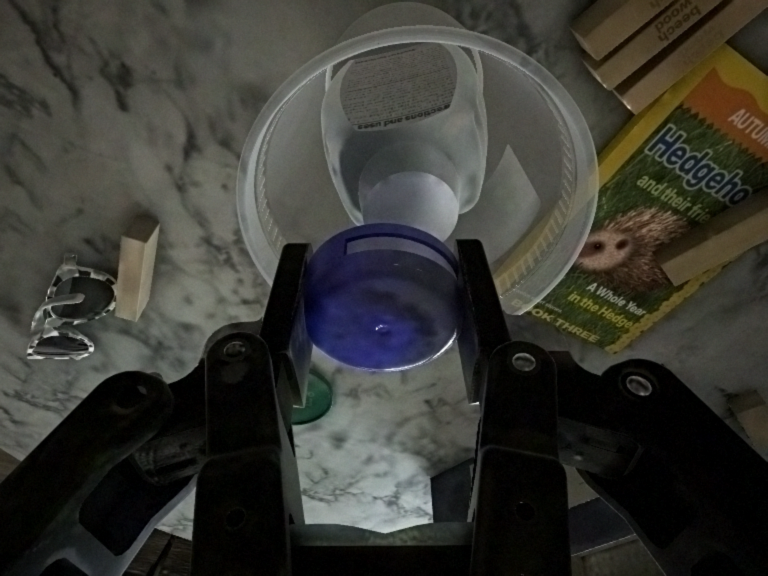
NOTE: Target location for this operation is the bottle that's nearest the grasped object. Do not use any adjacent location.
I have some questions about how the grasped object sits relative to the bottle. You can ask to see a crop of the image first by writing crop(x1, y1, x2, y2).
crop(230, 90, 510, 370)
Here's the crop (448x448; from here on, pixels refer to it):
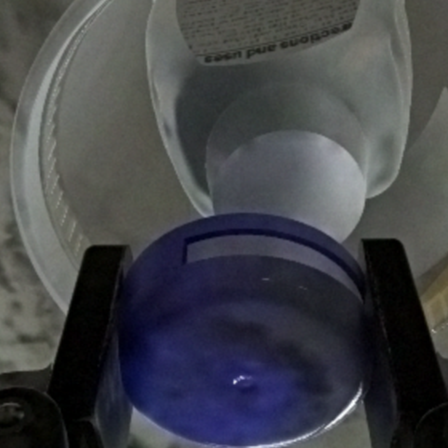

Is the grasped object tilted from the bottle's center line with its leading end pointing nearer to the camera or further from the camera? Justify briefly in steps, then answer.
Leading end at [245, 309]
10 mm back along its center line: [245, 356]
If it were straight, that would be at [245, 351]
The difference has a component of 4.8 px further from the camera
At about 4.83 px/mm, that's 4.8 / 4.83 = 1.0 mm
Its back end leans asin(1.0 / 10) = 6° that way, so its leading end points nearer to the camera
Final answer: Nearer

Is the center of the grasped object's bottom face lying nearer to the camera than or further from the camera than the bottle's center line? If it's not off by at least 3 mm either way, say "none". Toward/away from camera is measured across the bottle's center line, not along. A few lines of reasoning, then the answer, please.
Leading end at [245, 309], bottle at [288, 200]
Gap along the axis ≈ 35.2 mm
Pushed straight on, it lands at [246, 196]
Its miss has a component of 5.1 px nearer to the camera
Scale that way ≈ 4.38 px/mm
Offset = 5.1 / 4.38 = 1.2 mm
Final answer: none

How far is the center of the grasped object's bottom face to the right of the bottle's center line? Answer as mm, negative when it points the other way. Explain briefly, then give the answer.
Leading end at [245, 309], bottle at [288, 200]
Gap along the axis ≈ 35.2 mm
Pushed straight on, it lands at [246, 196]
Its miss has a component of 41.6 px to the left
Scale that way ≈ 5.06 px/mm
Offset = 41.6 / 5.06 = 8.2 mm
Final answer: -8.2
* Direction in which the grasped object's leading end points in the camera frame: [0.00, -0.71, 0.70]
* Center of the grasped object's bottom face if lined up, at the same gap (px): [296, 313]
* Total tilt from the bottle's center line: 6°
